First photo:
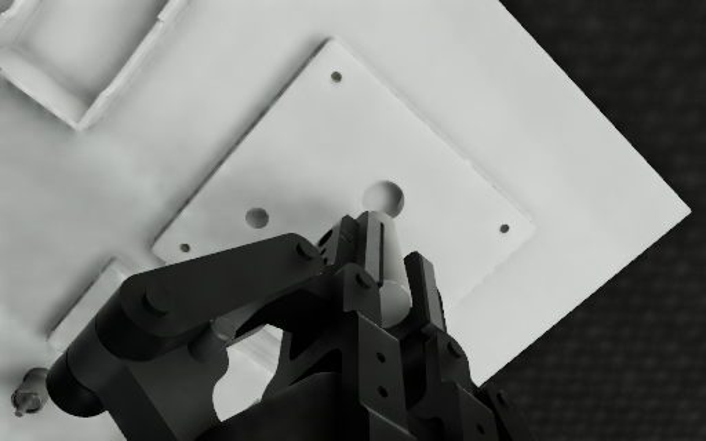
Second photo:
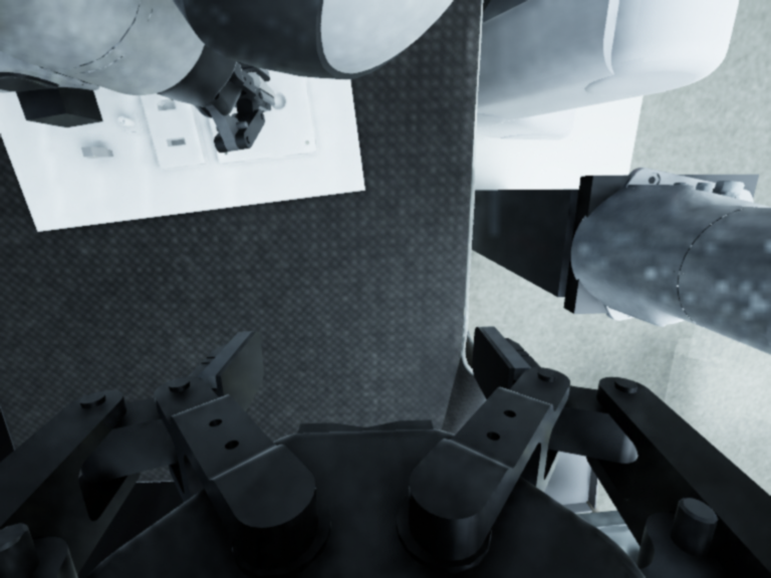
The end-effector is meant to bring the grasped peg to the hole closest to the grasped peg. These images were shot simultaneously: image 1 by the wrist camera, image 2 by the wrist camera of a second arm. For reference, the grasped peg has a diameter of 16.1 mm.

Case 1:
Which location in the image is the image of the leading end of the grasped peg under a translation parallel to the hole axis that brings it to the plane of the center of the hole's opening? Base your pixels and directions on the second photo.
[272, 100]

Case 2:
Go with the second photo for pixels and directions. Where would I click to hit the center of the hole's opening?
[277, 100]

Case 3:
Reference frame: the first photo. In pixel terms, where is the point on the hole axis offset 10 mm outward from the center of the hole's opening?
[384, 211]

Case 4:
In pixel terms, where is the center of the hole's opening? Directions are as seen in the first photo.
[382, 201]

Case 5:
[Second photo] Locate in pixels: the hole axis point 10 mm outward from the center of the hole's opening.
[275, 98]

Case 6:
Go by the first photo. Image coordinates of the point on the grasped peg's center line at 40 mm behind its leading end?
[382, 288]

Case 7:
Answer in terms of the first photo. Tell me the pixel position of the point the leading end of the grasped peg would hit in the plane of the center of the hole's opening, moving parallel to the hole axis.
[370, 210]

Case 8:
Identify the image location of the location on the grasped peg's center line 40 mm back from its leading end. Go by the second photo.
[255, 84]

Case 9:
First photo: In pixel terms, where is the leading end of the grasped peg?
[374, 230]

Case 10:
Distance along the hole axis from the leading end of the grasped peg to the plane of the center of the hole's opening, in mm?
18 mm

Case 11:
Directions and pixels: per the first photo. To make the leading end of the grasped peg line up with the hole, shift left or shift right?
right

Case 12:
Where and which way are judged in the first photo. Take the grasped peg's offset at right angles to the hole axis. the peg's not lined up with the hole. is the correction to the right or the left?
to the right

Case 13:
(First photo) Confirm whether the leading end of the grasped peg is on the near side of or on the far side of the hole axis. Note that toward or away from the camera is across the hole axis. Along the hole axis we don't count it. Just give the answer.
far side

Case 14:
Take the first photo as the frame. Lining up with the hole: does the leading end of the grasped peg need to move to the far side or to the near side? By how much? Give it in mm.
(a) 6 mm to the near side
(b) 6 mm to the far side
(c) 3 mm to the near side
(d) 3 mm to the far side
c

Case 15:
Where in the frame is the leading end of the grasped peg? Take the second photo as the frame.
[267, 96]

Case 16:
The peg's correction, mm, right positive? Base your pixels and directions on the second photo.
6 mm
